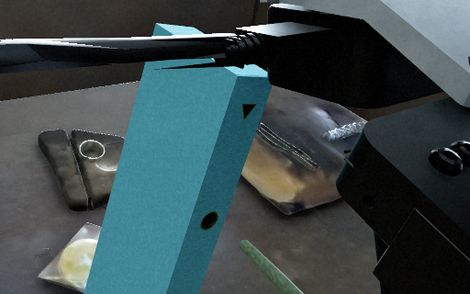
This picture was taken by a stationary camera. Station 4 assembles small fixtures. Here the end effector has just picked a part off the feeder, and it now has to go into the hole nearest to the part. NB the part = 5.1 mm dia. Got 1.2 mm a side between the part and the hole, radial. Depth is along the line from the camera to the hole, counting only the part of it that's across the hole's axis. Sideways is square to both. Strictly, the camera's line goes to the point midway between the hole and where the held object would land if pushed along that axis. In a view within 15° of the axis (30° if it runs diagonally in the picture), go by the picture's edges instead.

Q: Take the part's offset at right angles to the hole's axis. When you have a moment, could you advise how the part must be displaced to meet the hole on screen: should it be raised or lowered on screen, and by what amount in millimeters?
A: Lowered, 2.1 mm

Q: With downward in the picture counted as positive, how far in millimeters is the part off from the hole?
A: -2.1 mm

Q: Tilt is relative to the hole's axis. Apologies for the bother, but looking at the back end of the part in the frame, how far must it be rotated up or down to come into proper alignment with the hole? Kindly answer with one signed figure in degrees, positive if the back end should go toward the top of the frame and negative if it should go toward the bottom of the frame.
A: +3°

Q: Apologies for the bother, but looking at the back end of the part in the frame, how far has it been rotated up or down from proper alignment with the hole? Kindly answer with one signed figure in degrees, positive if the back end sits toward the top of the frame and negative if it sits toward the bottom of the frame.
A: -3°
